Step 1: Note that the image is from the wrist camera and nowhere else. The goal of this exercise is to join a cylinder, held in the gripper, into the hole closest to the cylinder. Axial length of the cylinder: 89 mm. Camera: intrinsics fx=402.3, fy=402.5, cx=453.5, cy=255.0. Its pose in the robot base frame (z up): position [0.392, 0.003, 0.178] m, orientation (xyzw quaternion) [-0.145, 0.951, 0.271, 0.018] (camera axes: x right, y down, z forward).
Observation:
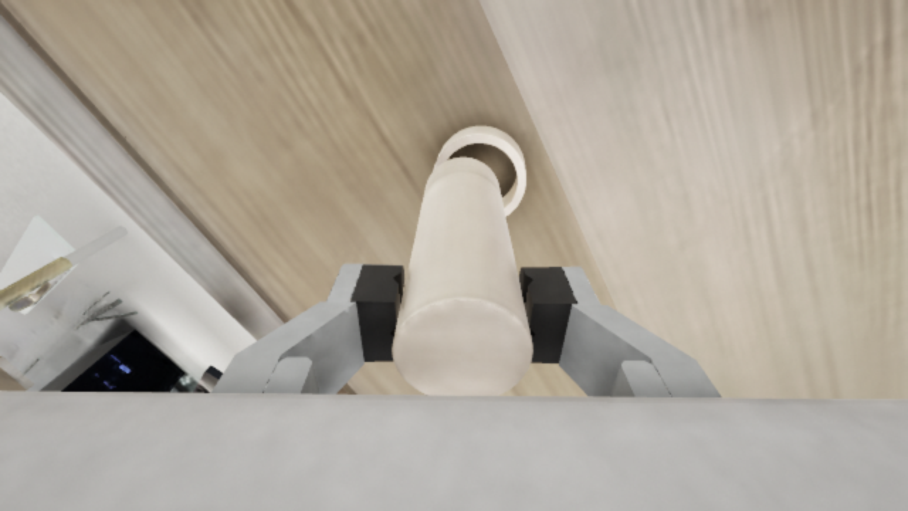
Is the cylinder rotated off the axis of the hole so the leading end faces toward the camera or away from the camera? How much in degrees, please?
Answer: Away, 1.4°

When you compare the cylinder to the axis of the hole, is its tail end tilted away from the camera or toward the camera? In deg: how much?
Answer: Toward, 1.4°

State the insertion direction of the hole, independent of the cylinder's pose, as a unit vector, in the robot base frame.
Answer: [0.00, 0.00, -1.00]

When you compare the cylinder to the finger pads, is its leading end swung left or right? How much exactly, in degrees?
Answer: Right, 0.8°

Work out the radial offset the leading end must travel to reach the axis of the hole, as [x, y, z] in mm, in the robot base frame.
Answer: [-5.7, -0.9, 0.0]

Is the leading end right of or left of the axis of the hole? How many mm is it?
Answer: Left, 5.8 mm

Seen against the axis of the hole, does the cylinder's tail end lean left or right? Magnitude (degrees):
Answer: Right, 5.7°

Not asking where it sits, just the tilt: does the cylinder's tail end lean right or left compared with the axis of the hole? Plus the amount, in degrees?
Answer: Right, 5.7°

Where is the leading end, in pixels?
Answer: (462, 193)

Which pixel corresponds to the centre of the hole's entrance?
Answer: (478, 182)

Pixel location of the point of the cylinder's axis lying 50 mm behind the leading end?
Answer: (463, 258)

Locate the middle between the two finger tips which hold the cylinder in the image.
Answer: (461, 284)

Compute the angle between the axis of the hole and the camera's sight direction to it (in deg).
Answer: 20.7°

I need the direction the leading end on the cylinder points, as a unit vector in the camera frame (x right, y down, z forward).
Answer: [0.01, -0.51, 0.86]

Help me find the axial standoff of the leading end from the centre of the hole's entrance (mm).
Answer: 15.1 mm

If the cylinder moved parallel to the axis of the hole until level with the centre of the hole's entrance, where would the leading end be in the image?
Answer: (465, 180)
